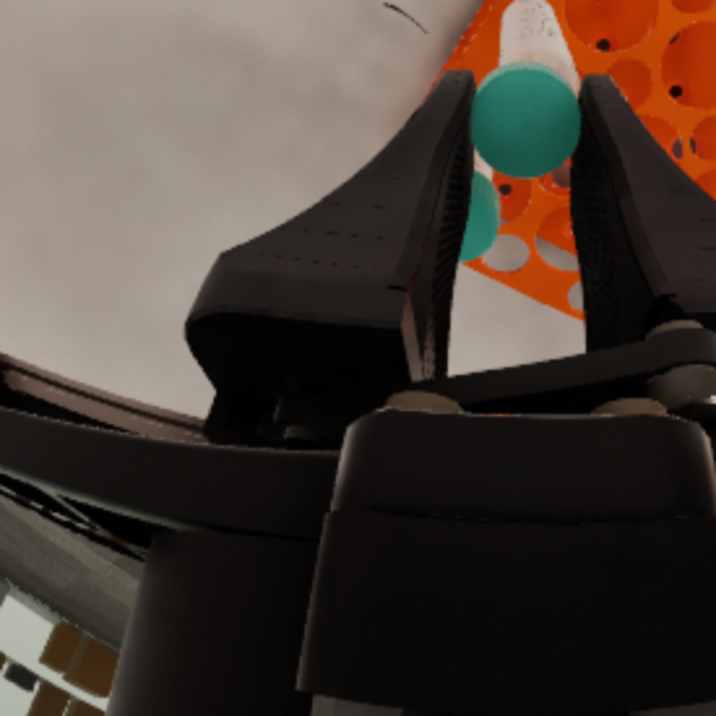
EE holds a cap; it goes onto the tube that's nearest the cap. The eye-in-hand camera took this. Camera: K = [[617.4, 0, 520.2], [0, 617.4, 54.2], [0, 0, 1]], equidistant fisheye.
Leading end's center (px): (524, 114)
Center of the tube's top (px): (538, 87)
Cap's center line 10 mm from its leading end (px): (525, 125)
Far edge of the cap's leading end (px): (530, 167)
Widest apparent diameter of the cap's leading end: 109 px
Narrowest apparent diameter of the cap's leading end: 106 px
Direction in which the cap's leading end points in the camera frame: [0.00, -0.08, 1.00]
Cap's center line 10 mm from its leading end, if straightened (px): (526, 134)
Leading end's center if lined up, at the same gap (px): (540, 100)
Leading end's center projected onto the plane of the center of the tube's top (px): (523, 101)
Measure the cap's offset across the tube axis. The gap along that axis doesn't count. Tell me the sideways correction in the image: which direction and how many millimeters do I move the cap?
Right, 3.4 mm
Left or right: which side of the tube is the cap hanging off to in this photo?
left
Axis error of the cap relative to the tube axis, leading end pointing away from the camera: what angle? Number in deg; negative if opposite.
10
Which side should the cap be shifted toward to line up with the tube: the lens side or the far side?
the lens side
